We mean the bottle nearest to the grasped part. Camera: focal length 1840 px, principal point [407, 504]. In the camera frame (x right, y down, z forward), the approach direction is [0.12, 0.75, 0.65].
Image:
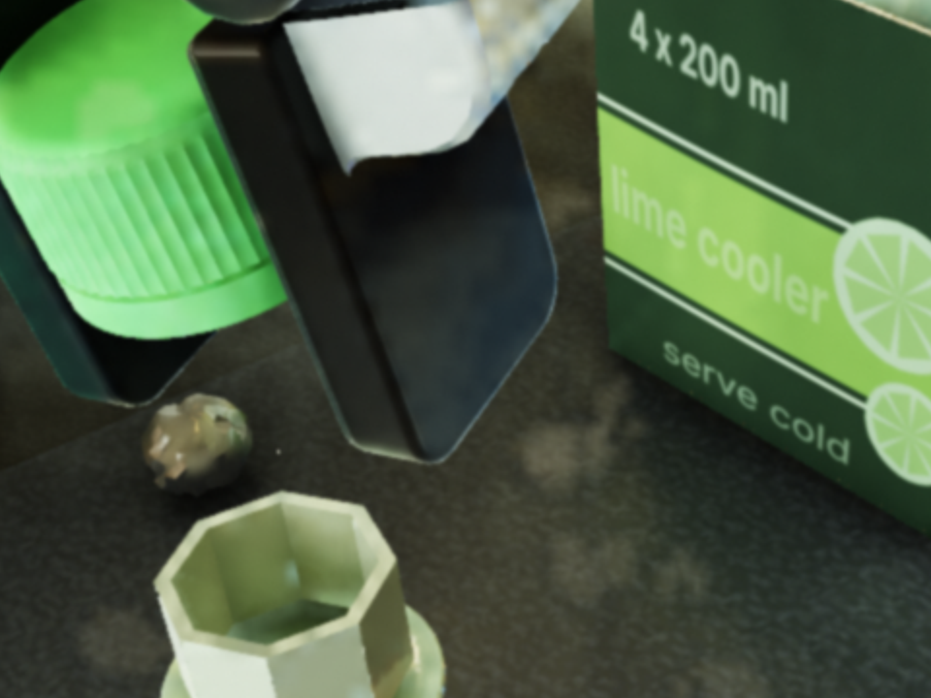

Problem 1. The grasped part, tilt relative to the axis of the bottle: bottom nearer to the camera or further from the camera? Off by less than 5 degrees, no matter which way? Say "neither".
neither
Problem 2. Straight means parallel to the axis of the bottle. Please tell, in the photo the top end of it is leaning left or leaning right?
left
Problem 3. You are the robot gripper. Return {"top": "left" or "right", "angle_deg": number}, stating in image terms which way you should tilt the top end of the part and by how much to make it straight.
{"top": "right", "angle_deg": 12}
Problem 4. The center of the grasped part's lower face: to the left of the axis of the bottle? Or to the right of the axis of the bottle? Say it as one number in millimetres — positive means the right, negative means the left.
2.4
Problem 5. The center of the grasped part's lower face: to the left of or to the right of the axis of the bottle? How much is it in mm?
2.4 mm right
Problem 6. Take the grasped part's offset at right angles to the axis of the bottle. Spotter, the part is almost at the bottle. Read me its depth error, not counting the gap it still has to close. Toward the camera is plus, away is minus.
-1.1 mm
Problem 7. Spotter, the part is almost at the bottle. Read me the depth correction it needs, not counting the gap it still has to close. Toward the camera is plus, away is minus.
+1.1 mm
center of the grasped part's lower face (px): [227, 224]
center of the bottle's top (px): [273, 570]
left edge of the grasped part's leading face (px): [67, 288]
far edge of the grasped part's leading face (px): [208, 141]
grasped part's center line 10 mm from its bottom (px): [175, 113]
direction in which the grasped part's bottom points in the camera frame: [0.31, 0.69, 0.65]
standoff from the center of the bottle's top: 33.8 mm
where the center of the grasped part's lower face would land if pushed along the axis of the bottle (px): [298, 555]
